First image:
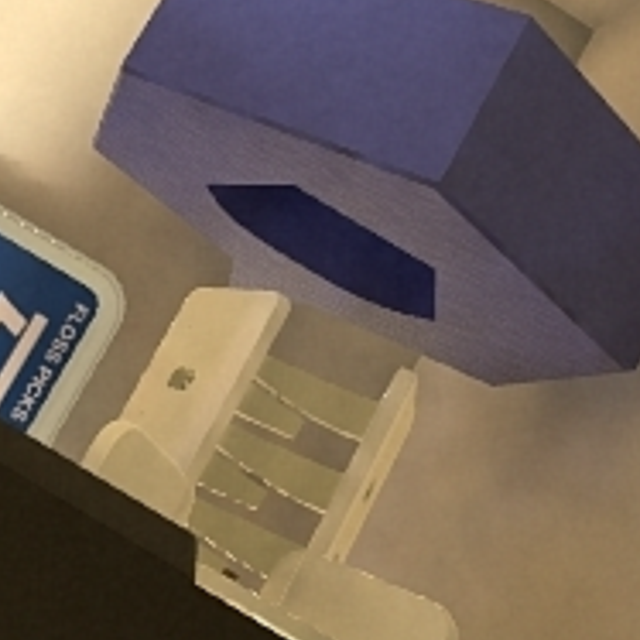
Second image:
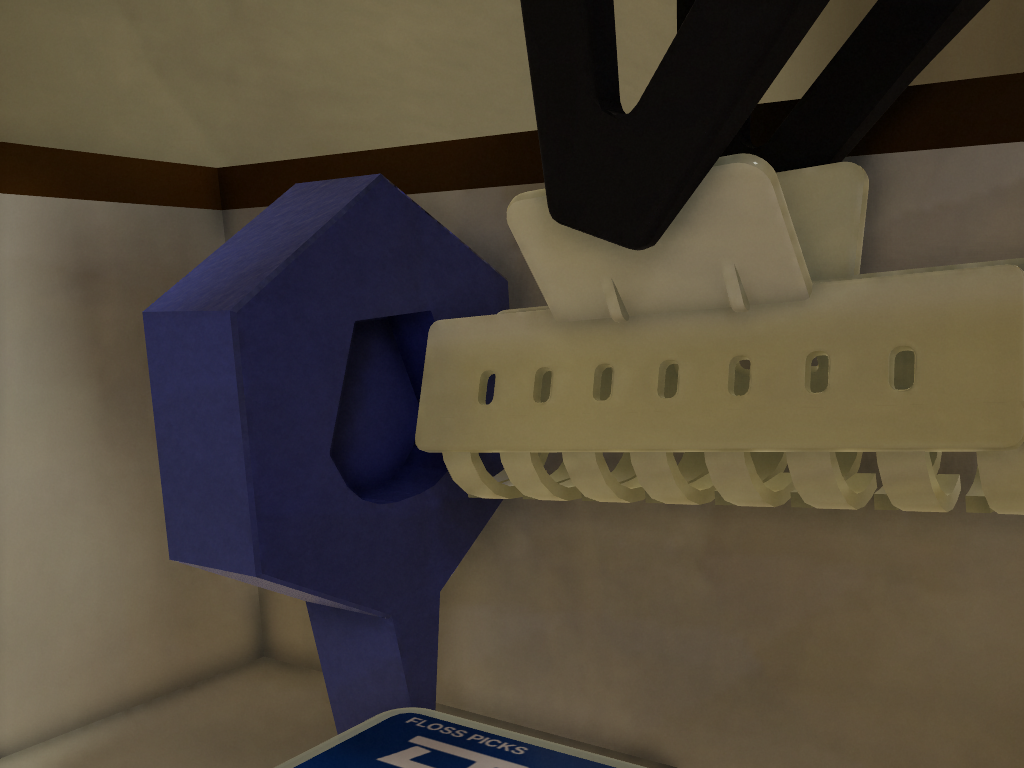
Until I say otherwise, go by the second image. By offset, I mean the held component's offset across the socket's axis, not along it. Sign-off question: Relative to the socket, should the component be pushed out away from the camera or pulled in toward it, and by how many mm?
In toward the camera, 4.2 mm
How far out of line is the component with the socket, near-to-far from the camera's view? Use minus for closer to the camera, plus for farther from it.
+4.2 mm
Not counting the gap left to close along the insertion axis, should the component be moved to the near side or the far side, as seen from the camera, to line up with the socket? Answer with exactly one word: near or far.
near
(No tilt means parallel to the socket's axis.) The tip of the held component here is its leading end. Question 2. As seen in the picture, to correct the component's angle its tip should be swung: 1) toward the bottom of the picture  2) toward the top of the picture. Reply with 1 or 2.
2
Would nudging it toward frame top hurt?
Yes
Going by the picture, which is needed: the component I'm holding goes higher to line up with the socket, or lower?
lower
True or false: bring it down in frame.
True
